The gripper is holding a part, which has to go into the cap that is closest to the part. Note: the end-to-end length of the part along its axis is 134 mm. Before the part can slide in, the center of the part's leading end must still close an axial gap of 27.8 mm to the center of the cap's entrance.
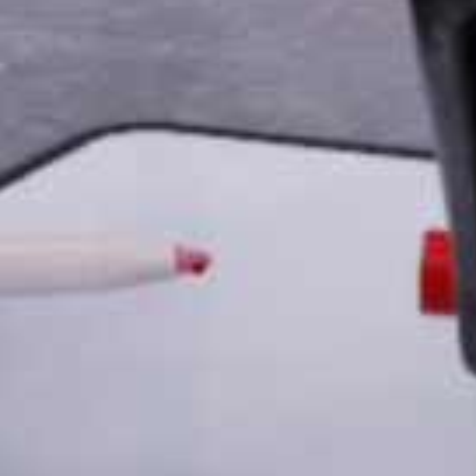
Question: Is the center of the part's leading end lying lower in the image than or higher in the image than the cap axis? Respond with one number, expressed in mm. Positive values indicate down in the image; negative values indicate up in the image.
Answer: 0.0

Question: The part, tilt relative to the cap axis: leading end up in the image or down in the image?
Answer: up

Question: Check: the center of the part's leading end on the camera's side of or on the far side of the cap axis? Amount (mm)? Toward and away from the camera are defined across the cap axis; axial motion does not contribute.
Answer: Hard to tell from this view: probably between 2.0 mm to the far side and 20.0 mm to the far side. I'd look again from closer, or from another side.

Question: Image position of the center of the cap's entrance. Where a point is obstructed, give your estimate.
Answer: (424, 271)

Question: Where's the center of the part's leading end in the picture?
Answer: (211, 261)

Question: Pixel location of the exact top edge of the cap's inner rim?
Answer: (425, 235)

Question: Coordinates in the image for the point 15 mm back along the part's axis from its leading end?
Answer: (98, 264)

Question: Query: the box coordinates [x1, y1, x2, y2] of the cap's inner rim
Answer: [420, 235, 427, 307]

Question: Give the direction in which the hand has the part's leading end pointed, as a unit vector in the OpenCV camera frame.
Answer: [0.99, -0.03, -0.15]

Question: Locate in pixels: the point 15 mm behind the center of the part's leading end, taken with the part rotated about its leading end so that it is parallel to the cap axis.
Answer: (97, 255)

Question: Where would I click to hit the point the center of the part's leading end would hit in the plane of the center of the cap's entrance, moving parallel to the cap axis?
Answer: (427, 272)

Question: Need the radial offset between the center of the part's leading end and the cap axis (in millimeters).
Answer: 5.0
